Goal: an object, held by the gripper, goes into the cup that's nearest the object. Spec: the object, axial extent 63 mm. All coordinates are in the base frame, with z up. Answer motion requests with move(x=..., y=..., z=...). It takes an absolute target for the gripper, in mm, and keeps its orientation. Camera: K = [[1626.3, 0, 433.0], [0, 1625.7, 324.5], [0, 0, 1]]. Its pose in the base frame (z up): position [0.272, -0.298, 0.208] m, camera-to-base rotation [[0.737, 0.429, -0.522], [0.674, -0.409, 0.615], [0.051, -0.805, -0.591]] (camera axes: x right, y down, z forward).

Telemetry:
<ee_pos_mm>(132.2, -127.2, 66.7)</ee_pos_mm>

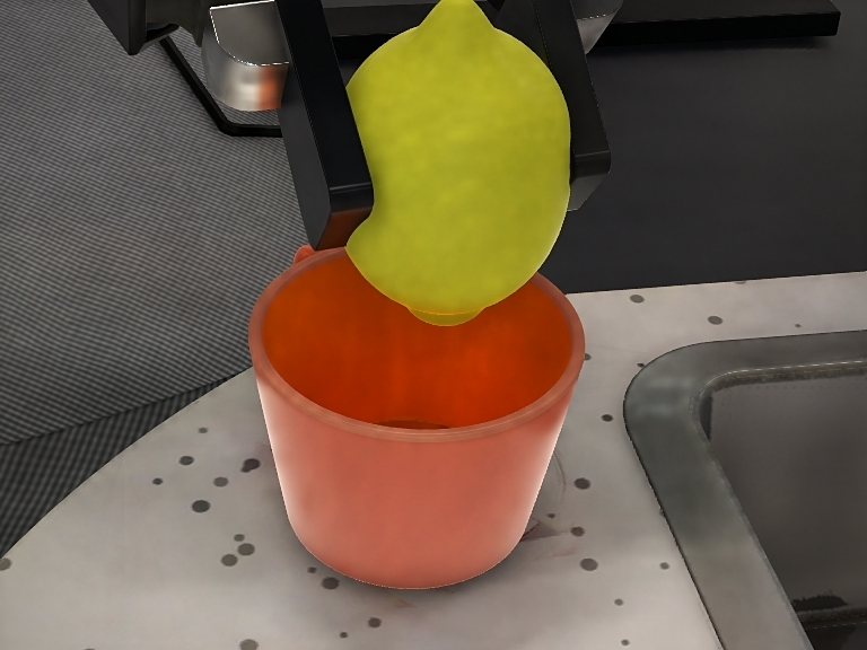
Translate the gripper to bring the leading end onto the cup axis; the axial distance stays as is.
move(x=132.4, y=-134.5, z=66.7)
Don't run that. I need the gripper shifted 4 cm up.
move(x=132.2, y=-127.2, z=106.7)
